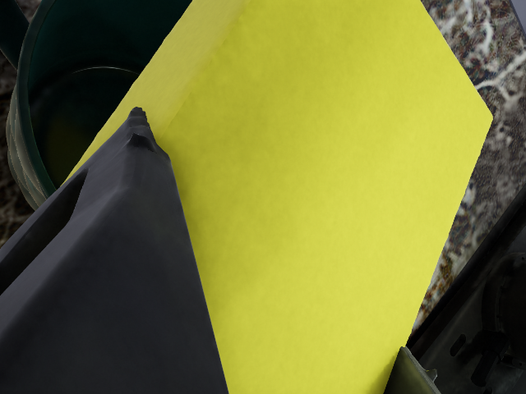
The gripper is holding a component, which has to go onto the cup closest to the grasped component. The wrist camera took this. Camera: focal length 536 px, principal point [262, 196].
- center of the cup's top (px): [205, 108]
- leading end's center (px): [256, 180]
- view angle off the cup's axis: 29°
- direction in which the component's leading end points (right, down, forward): [-0.64, -0.02, 0.77]
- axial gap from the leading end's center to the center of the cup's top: 22.8 mm
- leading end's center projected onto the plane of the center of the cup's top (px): [208, 186]
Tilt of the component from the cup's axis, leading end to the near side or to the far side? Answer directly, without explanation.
near side
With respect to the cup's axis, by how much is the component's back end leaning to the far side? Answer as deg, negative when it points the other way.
5
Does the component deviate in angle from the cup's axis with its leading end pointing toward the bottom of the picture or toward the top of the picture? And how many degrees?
up, 5°
